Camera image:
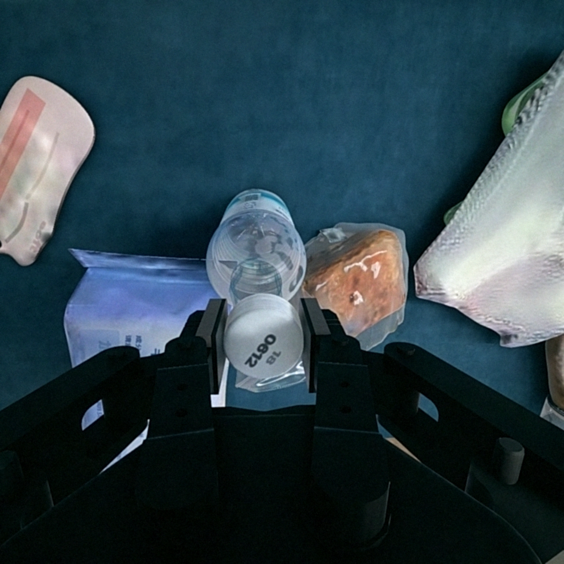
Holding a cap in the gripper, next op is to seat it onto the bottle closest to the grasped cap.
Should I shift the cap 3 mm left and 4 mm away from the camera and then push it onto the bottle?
No. That move goes the wrong way. Move the cap 3 mm left and 4 mm towards the camera. Then push it straight on.
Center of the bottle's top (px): [255, 294]
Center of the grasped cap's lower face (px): [263, 326]
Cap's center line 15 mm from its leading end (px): [263, 344]
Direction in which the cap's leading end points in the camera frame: [-0.05, -0.36, 0.93]
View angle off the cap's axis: 28°
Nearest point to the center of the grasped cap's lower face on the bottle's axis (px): [255, 317]
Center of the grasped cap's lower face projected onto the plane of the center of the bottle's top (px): [262, 302]
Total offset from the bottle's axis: 5 mm
